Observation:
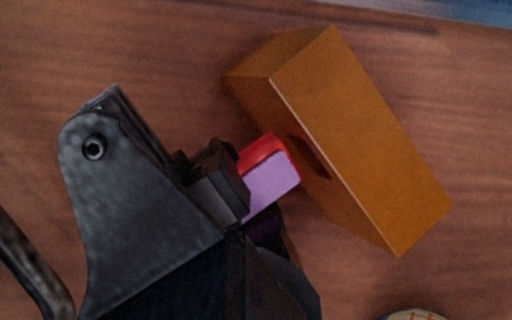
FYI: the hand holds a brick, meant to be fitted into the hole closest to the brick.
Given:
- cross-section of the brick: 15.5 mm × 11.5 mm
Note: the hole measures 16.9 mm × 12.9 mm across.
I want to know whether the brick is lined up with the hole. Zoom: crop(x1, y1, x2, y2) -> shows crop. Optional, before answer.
crop(230, 100, 360, 230)
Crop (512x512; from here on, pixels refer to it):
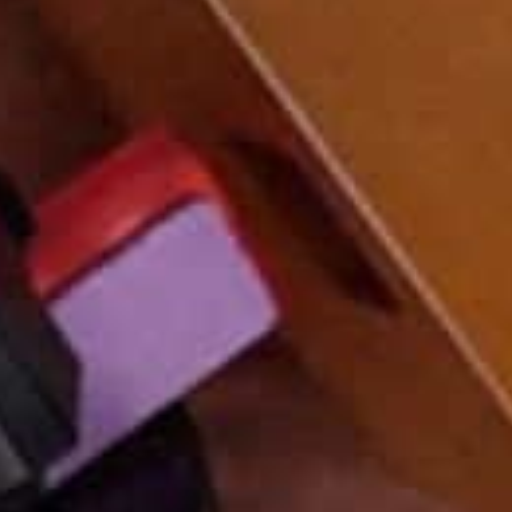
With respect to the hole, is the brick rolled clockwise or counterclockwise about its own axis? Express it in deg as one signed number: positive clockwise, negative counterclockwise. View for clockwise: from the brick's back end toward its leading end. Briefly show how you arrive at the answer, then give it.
Across its leading end, its midline runs from (184, 146) to (271, 290)
Matched to the hole, that would run from (176, 140) to (280, 298)
So it's rolled about 14° clockwise
Answer: +14
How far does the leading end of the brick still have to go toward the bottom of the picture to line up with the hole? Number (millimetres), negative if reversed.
+4.6
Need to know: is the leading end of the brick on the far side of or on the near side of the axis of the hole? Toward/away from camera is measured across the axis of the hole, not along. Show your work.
Leading end at (228, 220), hole at (314, 224)
Gap along the axis ≈ 3.6 mm
Pushed straight in, it lands at (263, 190)
Its miss has a component of 15.5 px to the far side
Scale that way ≈ 2.98 px/mm
Offset = 15.5 / 2.98 = 5.2 mm
Answer: far side
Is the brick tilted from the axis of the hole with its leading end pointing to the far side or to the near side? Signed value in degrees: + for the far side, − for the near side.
-4
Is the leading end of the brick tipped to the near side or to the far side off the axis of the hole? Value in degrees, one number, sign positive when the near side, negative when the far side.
+4
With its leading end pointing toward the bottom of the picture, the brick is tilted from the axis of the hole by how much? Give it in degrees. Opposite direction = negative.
+5
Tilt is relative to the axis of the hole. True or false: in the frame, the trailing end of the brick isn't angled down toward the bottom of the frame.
True
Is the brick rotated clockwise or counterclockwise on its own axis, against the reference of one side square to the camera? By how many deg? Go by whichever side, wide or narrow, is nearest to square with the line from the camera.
clockwise, 33 degrees
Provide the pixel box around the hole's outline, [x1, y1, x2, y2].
[219, 131, 413, 322]
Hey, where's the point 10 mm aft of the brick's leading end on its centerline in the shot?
(124, 295)
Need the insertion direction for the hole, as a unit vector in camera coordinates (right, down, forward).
[0.75, -0.65, 0.16]
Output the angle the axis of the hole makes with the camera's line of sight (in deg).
77 degrees
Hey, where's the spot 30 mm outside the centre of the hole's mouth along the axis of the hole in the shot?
(15, 487)
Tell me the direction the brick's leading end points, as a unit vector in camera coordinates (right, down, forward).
[0.81, -0.58, 0.08]
